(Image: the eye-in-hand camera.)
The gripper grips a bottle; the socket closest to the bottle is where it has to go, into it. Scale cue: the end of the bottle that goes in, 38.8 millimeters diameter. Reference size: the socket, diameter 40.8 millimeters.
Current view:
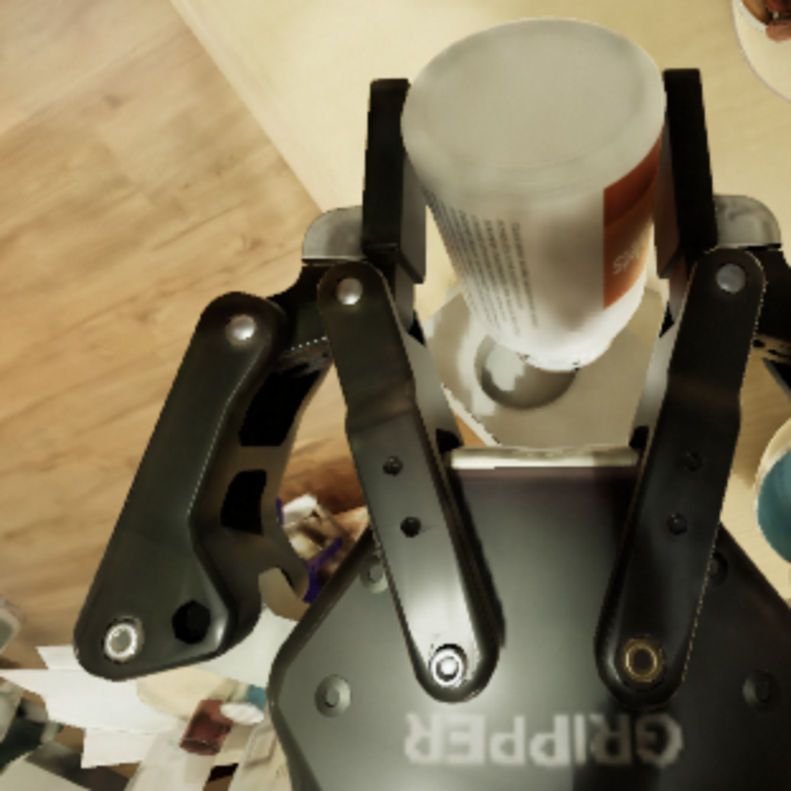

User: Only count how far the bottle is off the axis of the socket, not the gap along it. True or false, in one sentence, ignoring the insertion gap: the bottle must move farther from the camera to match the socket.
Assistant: True, it must move farther from the camera.
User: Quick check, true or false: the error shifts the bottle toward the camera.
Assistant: True
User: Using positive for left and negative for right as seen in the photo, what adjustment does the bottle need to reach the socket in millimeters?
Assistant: +14 mm
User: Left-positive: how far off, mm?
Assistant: -14 mm
